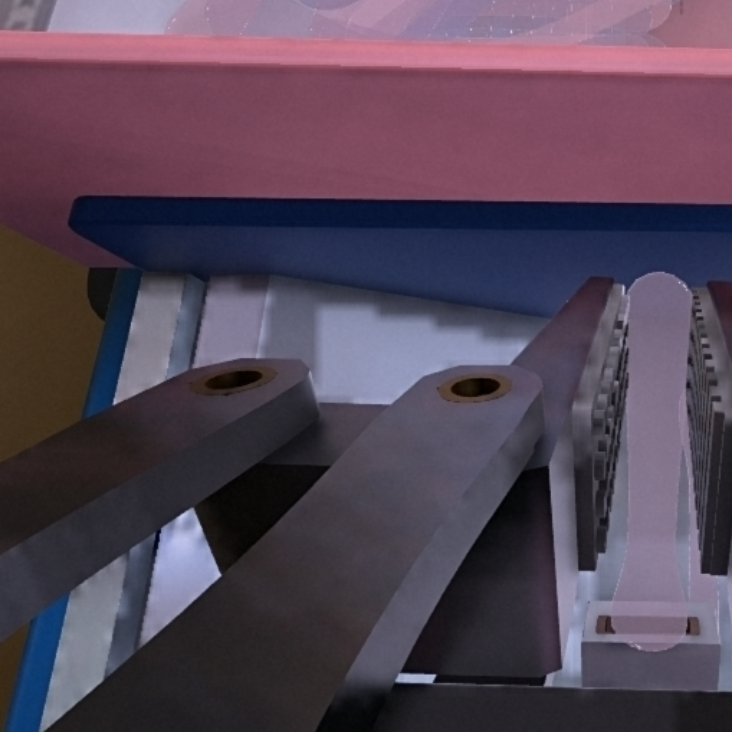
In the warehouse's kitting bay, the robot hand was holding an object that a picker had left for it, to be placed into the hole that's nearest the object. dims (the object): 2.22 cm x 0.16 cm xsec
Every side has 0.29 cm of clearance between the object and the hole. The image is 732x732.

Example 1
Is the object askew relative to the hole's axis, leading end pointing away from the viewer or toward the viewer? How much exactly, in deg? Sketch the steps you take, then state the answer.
If it were straight, the object would be seen about 48° from end-on
It's seen about 30° from end-on
Its rear end leans 48 - 30 = 18° toward the viewer, so its leading end points away from the viewer
Answer: away, 18°

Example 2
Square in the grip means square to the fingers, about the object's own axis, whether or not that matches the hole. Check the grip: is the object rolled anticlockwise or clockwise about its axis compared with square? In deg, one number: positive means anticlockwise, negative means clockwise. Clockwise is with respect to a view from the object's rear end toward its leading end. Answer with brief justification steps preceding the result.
Across its leading end, its midline runs from (632, 647) to (663, 651)
Square in the fingers, that would run from (632, 648) to (663, 649)
So it's rolled about 5° clockwise
Answer: -5

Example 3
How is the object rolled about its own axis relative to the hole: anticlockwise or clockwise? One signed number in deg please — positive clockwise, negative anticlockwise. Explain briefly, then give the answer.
Across its leading end, its midline runs from (632, 647) to (663, 651)
Matched to the hole, that would run from (632, 648) to (663, 649)
So it's rolled about 6° clockwise
Answer: 6

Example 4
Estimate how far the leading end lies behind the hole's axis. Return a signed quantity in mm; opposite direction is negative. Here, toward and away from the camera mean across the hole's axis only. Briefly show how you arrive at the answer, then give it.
Leading end at (647, 649), hole at (647, 625)
Gap along the axis ≈ 1.4 mm
Pushed straight in, it lands at (647, 652)
Its miss has a component of 27.7 px toward the viewer
Scale that way ≈ 2.24 px/mm
Offset = 27.7 / 2.24 = 12.4 mm
Answer: -12.4

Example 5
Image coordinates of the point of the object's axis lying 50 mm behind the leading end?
(651, 541)

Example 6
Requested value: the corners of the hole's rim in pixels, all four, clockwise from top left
(606, 616), (689, 618), (691, 633), (604, 632)

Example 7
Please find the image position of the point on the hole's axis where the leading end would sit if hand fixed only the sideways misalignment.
(648, 621)
